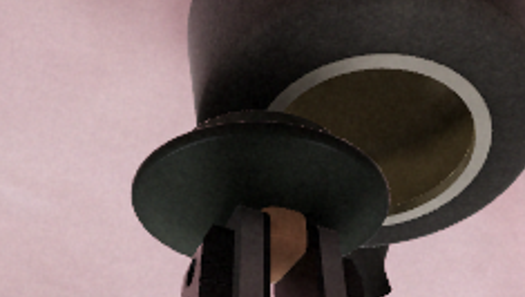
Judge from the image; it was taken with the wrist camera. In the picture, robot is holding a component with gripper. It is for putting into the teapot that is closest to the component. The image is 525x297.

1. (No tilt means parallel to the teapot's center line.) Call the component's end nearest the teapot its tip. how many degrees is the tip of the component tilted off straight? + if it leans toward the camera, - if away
+9°

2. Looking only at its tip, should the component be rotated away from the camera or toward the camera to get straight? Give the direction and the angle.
Away from the camera, 9°

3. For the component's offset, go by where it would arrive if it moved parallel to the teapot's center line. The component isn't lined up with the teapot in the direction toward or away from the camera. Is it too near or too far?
Too near
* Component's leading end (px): (260, 166)
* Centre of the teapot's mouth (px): (369, 153)
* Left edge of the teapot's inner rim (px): (267, 158)
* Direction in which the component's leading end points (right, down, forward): [0.04, -0.88, 0.48]
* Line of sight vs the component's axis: 54 degrees
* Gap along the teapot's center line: 5.9 mm
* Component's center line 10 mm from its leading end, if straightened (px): (260, 197)
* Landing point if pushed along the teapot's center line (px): (261, 150)
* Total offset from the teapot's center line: 26.9 mm
